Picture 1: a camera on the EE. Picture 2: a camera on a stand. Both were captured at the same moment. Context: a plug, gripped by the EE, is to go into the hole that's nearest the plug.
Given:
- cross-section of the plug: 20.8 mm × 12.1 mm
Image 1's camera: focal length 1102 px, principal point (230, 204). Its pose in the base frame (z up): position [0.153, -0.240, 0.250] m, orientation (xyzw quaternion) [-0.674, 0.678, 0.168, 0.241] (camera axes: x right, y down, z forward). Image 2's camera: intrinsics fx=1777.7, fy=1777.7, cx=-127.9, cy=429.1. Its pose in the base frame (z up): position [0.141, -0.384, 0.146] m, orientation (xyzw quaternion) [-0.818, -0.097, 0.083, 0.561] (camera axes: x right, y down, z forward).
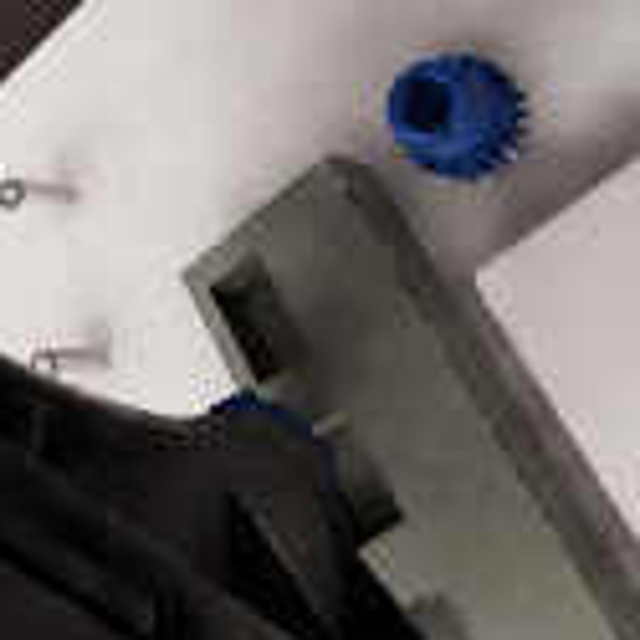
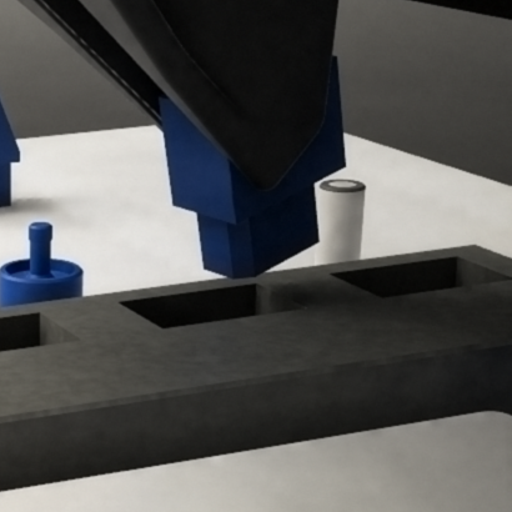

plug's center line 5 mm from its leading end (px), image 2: (262, 219)
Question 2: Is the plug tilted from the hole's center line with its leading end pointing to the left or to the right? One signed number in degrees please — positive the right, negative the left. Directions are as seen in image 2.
8.2
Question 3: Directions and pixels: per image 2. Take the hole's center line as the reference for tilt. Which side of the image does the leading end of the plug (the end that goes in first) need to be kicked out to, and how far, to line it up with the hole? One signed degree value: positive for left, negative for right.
8.2°
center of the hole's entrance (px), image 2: (211, 305)
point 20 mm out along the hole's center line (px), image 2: (217, 160)
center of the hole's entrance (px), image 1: (344, 480)
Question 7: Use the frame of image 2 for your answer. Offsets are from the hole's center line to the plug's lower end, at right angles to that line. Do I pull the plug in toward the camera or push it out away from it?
Pull it in toward the camera, 7.1 mm.
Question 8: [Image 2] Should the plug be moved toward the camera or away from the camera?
toward the camera
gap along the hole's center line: 5.7 mm
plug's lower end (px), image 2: (266, 252)
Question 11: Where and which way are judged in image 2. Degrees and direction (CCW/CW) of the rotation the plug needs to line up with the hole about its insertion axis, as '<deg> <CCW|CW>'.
14.3 CW
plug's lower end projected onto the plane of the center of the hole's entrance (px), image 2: (264, 292)
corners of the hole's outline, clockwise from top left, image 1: (288, 443), (342, 406), (405, 520), (346, 555)
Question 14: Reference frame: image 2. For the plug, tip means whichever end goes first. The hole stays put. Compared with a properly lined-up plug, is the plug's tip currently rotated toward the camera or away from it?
The tip is rotated 10.4° away from the camera.
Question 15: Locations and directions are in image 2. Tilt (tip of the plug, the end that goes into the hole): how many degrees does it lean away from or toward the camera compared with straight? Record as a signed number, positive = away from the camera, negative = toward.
10.4°
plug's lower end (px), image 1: (292, 441)
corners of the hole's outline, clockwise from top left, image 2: (117, 302), (256, 283), (307, 308), (162, 328)
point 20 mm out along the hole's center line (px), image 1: (286, 494)
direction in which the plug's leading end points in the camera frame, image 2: [0.20, 0.85, 0.48]
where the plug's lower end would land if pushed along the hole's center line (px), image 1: (308, 438)
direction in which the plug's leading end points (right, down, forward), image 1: [0.39, -0.03, 0.92]
